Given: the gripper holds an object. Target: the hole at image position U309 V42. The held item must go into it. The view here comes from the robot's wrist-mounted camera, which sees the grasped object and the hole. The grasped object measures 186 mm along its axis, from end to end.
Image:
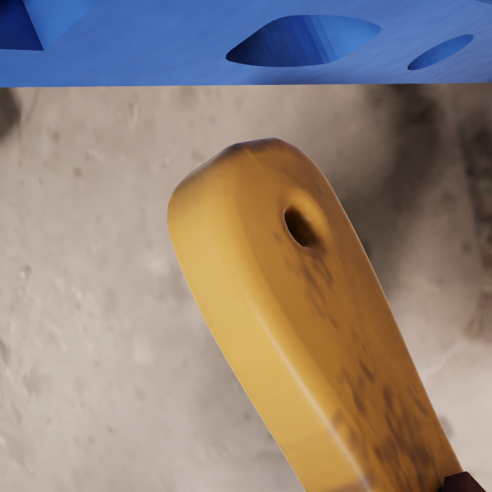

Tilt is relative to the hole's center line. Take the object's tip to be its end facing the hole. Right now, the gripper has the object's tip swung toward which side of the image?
Left

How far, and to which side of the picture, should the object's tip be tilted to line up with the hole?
2.6° to the right

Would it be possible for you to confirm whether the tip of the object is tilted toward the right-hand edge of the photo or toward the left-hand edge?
It is tilted toward the left-hand edge.

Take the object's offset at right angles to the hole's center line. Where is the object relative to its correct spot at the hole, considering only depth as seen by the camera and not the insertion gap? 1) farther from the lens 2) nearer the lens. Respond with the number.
2

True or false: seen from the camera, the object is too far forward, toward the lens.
True

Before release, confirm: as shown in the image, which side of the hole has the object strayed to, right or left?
Left

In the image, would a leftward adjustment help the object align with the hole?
No

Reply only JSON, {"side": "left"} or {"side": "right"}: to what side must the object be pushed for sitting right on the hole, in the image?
{"side": "right"}
